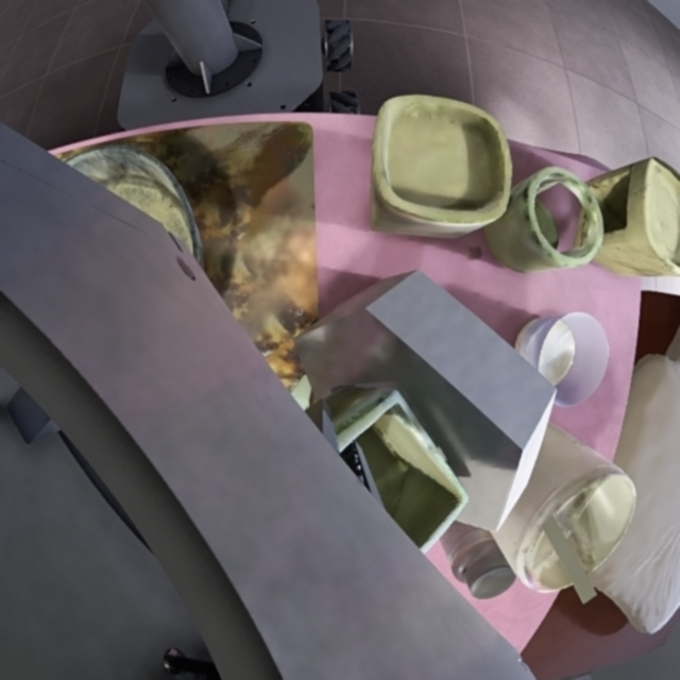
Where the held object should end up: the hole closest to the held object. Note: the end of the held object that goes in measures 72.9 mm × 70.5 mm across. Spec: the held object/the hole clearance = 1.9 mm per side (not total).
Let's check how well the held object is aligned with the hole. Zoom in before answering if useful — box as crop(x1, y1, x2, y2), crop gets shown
crop(270, 250, 630, 610)
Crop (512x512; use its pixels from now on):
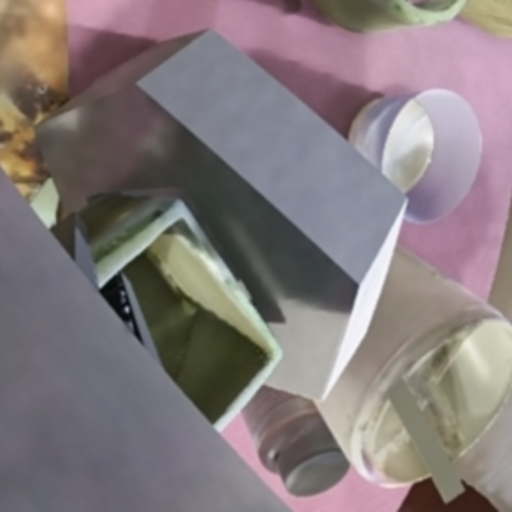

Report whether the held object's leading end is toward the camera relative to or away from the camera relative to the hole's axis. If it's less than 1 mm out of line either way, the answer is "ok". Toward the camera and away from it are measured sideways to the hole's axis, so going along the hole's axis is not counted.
Toward

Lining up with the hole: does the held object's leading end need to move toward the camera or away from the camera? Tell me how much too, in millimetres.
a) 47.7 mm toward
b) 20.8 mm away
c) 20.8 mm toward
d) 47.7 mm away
b

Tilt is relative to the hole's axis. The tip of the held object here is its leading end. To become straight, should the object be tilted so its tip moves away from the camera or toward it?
It should be tilted so its tip moves away from the camera.

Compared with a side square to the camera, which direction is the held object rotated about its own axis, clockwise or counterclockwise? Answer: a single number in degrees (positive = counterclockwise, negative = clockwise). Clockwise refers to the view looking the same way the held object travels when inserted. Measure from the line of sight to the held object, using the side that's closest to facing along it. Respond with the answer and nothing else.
-27

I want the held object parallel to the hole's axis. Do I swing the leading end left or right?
Left

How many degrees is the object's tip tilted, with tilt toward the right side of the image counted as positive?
3°

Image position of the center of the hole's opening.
(173, 266)

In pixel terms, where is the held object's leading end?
(187, 268)

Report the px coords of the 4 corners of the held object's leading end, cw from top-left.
(100, 190), (182, 194), (289, 356), (190, 313)

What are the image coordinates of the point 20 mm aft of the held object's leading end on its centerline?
(146, 305)

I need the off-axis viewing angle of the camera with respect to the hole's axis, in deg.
66°

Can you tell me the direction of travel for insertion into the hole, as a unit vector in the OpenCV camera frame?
[0.70, -0.54, 0.47]

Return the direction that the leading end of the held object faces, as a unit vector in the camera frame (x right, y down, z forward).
[0.75, -0.57, 0.33]

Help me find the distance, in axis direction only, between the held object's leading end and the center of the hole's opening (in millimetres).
5.7 mm

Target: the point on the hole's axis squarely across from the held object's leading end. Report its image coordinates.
(164, 276)

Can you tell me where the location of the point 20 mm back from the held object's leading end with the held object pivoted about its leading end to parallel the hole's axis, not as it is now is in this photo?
(150, 306)

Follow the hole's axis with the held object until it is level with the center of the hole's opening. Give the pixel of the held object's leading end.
(197, 257)
